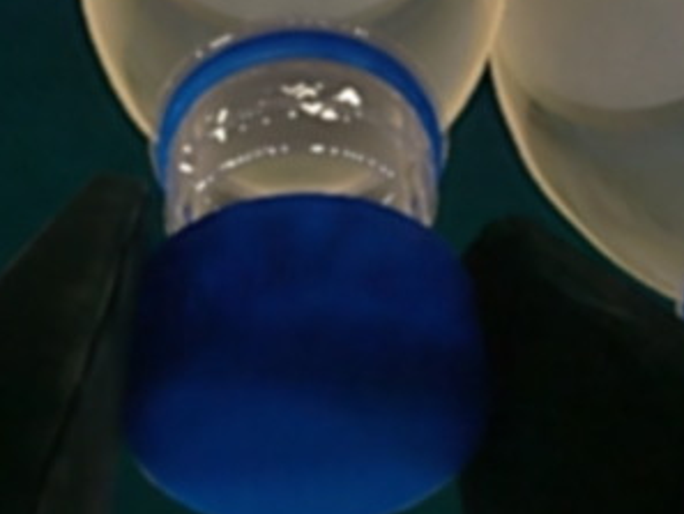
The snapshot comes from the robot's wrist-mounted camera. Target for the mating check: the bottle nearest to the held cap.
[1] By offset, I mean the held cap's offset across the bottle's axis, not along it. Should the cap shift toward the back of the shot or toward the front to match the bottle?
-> Toward the back
